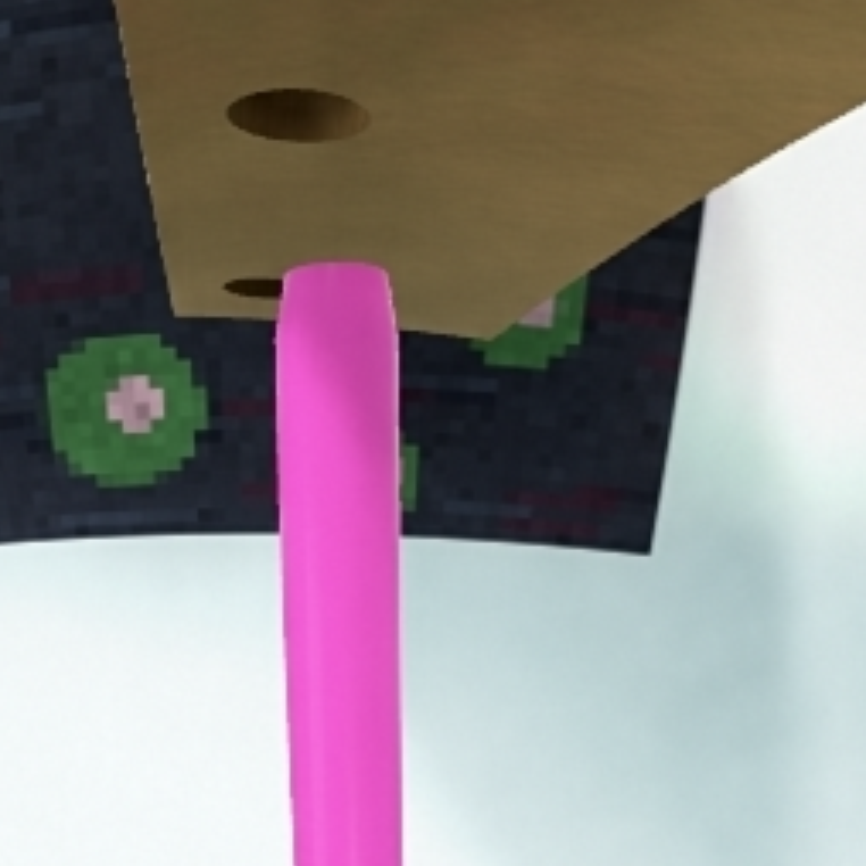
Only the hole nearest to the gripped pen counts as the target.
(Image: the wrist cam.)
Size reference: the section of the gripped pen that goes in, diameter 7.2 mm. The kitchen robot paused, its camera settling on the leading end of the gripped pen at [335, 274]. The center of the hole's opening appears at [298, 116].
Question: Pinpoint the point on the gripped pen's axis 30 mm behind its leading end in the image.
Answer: [344, 746]
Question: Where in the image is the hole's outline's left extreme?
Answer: [225, 114]
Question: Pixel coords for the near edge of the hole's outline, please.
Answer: [300, 88]
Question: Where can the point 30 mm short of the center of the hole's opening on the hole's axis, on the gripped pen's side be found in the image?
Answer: [260, 569]
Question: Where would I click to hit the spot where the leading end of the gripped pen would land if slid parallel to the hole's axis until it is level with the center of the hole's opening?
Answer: [351, 118]
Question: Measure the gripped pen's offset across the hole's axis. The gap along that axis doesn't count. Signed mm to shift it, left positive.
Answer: 3.1 mm
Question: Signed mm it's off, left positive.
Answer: -3.1 mm
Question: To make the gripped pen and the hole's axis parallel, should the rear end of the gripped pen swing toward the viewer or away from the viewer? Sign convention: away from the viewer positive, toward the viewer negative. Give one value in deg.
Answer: -1.1
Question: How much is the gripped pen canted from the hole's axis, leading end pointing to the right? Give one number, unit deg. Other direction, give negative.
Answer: -5.2
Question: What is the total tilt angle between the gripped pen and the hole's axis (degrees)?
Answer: 5.3 degrees
